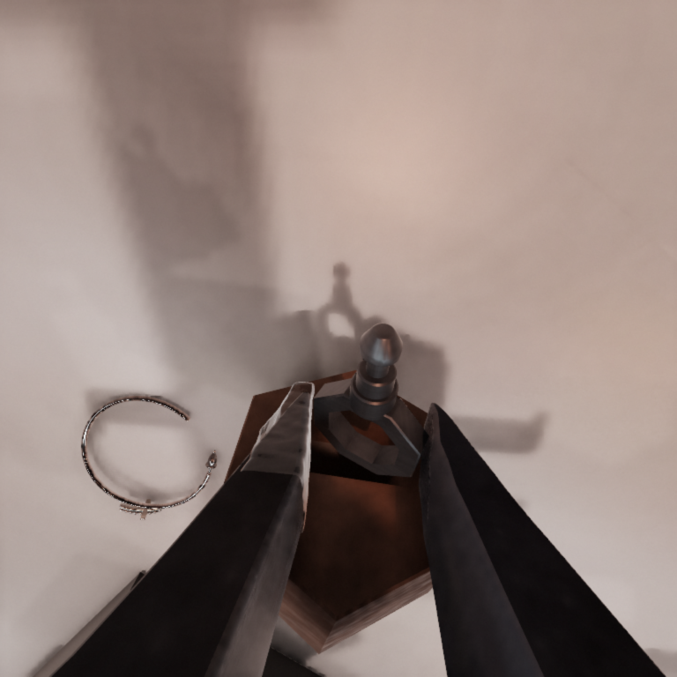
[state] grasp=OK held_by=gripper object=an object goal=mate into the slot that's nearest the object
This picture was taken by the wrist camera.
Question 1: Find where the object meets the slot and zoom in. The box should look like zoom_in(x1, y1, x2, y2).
zoom_in(200, 200, 550, 550)
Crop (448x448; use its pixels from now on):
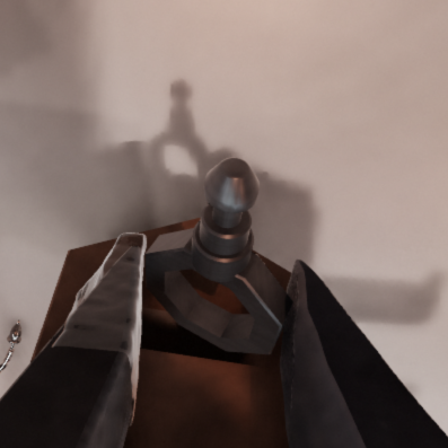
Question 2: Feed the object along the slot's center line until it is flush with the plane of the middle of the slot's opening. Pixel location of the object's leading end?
[200, 350]
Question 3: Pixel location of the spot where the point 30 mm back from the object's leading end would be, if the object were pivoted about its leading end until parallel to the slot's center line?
[252, 191]
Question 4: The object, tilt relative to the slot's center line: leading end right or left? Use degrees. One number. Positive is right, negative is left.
4.3
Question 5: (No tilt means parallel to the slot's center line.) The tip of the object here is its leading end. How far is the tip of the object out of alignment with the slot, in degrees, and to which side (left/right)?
4.3 degrees, right
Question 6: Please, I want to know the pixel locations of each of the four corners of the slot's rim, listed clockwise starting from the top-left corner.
[124, 304], [258, 325], [259, 366], [116, 344]
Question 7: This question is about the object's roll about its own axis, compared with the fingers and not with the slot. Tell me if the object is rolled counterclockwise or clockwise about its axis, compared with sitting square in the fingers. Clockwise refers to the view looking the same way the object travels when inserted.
Clockwise
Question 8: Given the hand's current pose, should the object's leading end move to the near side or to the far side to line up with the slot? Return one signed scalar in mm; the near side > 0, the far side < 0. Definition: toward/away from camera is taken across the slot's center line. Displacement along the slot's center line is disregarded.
-2.3
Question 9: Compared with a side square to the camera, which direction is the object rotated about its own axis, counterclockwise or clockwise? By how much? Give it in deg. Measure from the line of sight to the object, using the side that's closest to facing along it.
Clockwise, 19.3°
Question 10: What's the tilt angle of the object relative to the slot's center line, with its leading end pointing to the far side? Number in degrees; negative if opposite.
6.6
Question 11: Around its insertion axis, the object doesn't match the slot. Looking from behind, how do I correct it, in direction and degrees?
Counter-clockwise by 25.0°
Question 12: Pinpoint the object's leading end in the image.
[208, 327]
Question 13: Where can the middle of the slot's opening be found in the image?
[190, 334]
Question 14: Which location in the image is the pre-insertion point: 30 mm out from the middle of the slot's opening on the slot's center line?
[224, 216]
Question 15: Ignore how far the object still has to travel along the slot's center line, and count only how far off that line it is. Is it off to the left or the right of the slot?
right
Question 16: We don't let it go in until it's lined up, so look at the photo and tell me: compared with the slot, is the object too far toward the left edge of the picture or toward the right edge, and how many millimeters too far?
Toward the right edge, 2.5 mm
